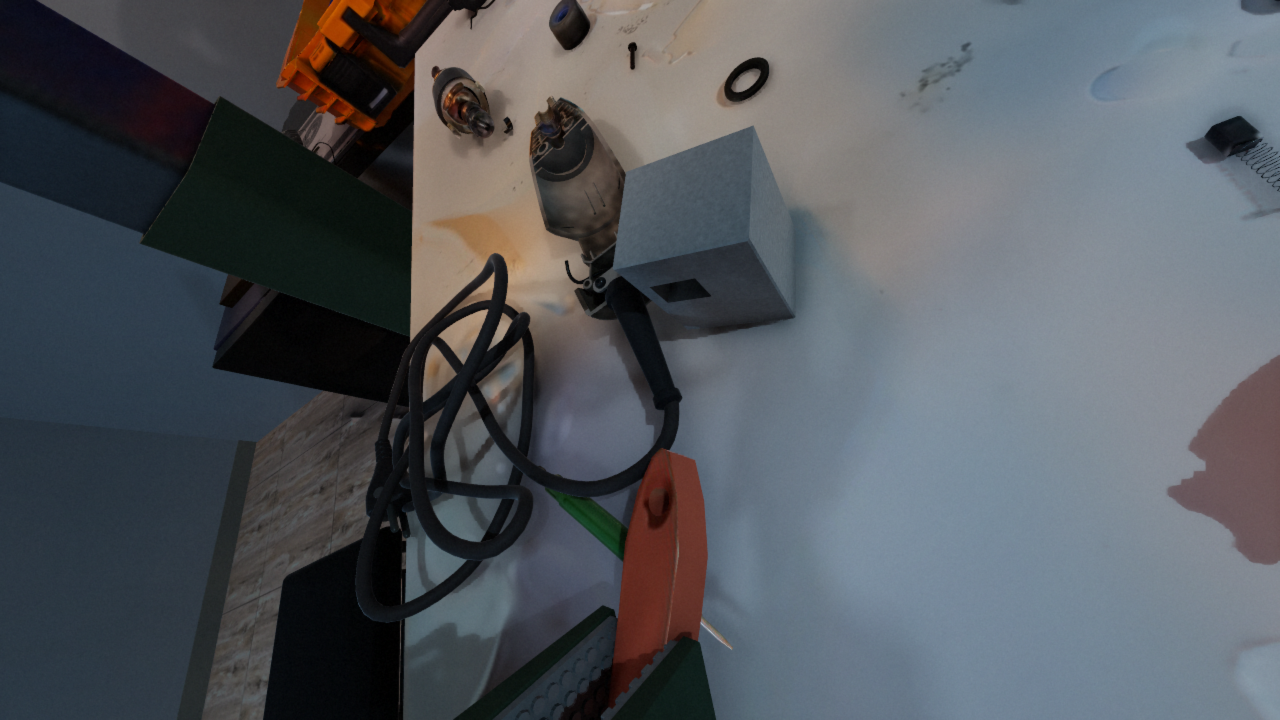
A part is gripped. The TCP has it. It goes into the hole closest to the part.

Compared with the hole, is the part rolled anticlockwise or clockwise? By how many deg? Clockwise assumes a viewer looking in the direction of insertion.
anticlockwise, 12 degrees
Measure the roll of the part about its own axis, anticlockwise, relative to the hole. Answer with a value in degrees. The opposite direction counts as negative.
12
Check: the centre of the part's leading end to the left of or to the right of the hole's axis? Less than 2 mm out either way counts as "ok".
right
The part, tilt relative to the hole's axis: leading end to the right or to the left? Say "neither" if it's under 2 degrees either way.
right
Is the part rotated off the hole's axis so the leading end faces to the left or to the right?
right
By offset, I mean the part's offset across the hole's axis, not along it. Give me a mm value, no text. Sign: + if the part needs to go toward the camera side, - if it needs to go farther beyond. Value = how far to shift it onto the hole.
-2
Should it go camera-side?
No.
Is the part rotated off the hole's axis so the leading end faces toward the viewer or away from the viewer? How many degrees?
away, 4 degrees
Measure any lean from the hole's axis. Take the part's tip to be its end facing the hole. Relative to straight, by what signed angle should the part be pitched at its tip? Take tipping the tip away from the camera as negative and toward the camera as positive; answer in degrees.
+4°
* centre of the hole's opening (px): (680, 291)
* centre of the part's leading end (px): (676, 452)
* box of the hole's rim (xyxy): [648, 278, 711, 302]
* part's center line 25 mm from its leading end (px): (664, 539)
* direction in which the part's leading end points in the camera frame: [0.17, -0.93, 0.33]
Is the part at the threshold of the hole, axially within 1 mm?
no
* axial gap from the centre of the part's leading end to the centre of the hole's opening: 55 mm
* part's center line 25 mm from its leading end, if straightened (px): (669, 539)
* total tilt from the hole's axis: 5 degrees
